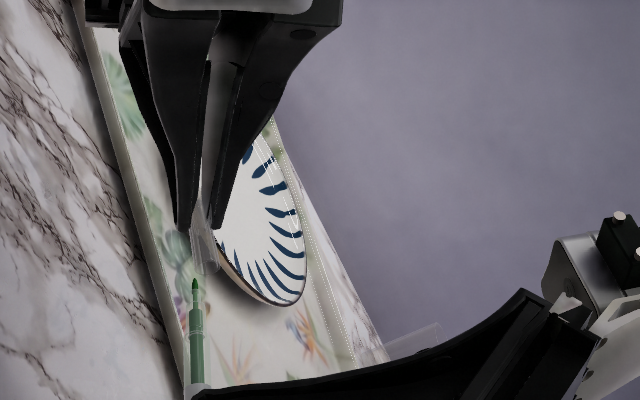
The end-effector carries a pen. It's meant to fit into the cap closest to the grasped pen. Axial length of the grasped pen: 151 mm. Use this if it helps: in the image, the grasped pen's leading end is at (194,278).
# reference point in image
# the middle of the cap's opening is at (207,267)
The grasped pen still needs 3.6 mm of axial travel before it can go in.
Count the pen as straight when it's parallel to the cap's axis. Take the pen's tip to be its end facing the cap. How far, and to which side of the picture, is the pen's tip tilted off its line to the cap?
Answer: 5.8° to the right

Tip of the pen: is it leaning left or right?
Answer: Right.

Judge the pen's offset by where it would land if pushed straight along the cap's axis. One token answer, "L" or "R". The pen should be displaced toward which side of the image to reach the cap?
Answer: R

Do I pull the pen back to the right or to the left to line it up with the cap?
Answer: right

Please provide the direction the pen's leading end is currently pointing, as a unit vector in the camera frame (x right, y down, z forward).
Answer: [-0.14, -0.75, 0.65]

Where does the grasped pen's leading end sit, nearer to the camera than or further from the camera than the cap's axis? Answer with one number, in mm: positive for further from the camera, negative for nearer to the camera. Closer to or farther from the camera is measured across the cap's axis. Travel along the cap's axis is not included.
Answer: +0.4

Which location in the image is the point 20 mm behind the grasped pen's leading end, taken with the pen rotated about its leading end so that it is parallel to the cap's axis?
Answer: (201,320)

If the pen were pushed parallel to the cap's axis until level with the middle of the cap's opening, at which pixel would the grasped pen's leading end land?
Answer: (193,270)

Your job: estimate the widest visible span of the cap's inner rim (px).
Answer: 21

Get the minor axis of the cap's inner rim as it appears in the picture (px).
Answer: 12

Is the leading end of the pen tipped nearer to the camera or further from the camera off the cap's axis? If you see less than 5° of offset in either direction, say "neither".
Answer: neither

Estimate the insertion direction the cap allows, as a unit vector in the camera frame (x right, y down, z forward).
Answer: [-0.24, -0.75, 0.62]

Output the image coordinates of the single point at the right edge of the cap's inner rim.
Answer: (218,266)

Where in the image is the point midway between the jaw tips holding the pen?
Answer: (222,387)
